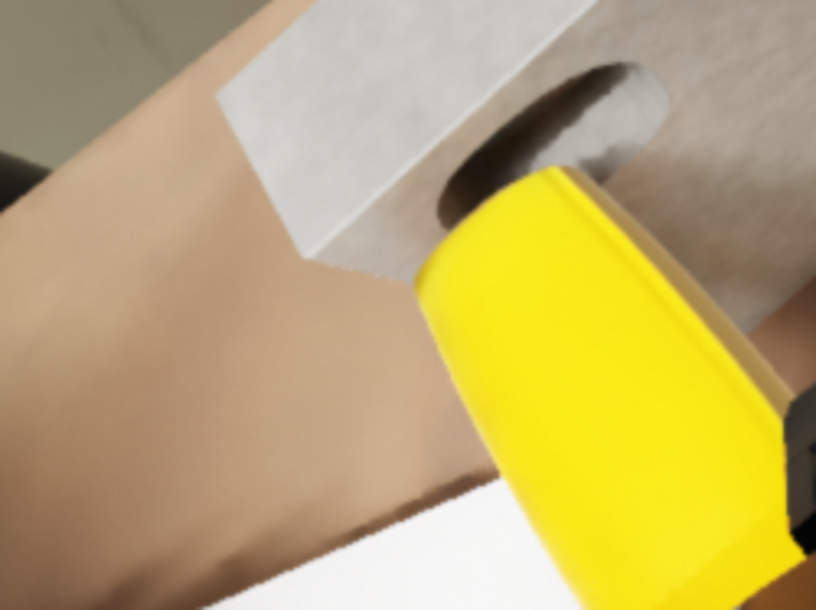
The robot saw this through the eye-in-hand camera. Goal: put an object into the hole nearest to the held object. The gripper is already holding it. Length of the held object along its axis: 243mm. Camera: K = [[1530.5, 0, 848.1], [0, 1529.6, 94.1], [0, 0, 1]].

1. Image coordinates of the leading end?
[491, 218]

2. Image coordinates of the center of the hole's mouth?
[557, 155]

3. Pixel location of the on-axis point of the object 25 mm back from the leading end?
[602, 375]

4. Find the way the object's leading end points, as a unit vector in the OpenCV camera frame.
[-0.61, -0.71, 0.35]

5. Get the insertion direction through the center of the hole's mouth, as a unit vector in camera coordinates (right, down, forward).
[-0.56, -0.71, 0.42]

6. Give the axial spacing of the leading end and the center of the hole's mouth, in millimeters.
2.6

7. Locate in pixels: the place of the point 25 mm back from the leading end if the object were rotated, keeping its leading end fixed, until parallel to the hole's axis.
[590, 378]

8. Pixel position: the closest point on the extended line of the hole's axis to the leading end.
[567, 170]

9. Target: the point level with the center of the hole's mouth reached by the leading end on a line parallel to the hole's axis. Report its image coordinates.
[481, 202]

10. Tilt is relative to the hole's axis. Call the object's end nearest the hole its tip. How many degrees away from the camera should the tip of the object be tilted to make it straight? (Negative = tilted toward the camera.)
4°

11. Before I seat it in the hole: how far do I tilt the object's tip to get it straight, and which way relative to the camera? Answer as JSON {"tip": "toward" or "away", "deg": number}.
{"tip": "away", "deg": 4}

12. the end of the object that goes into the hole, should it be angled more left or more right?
right

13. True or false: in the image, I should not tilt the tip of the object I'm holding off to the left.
True

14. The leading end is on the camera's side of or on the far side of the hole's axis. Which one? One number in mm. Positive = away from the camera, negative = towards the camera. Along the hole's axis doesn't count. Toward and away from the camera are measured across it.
0.0
